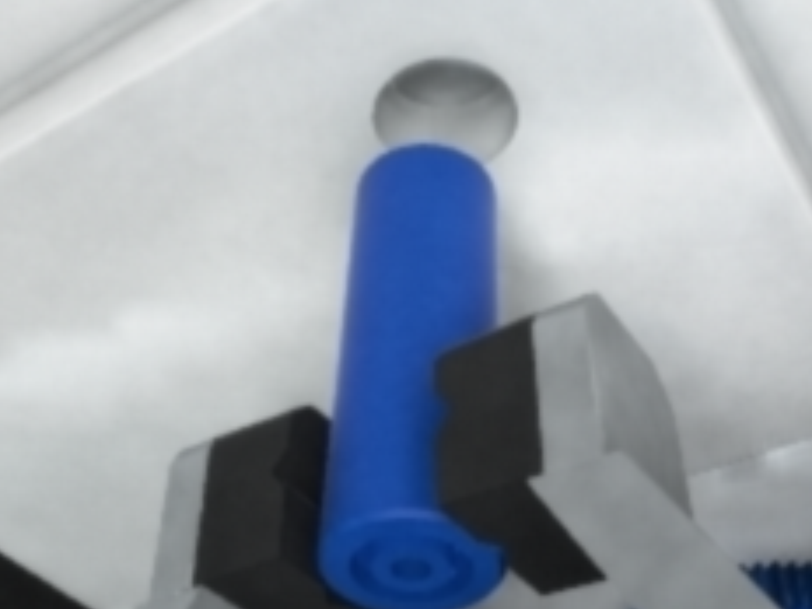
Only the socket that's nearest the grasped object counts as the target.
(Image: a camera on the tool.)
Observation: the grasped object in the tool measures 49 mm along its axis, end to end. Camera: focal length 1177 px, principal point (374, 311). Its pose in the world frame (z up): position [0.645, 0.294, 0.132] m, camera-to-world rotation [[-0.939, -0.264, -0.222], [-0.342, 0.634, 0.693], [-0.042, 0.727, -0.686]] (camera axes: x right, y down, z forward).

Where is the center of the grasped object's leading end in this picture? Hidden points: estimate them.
(425, 198)
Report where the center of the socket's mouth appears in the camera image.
(445, 120)
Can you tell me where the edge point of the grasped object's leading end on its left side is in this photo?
(355, 197)
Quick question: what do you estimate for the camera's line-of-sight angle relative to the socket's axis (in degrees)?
37
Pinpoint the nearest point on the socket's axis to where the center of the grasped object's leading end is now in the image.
(444, 171)
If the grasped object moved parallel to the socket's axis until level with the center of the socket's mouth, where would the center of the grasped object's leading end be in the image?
(426, 146)
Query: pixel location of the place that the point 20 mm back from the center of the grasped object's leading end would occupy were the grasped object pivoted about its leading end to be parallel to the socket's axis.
(423, 327)
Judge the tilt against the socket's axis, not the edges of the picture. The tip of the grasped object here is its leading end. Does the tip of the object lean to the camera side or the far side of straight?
It leans to the far side, by 2°.
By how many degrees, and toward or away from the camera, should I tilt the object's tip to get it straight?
2 degrees, toward the camera.
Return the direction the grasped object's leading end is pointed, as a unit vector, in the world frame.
[-0.02, 0.02, -1.00]
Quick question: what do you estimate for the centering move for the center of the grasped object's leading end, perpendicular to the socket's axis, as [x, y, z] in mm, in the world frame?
[-0.5, -4.5, 0.0]
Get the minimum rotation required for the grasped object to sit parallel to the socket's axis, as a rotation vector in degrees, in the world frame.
[-1, -1, 0]
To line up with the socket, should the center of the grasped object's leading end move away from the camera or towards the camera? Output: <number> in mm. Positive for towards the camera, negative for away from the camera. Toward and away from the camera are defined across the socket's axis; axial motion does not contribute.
4
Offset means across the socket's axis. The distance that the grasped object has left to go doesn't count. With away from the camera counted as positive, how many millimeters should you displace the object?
-4 mm
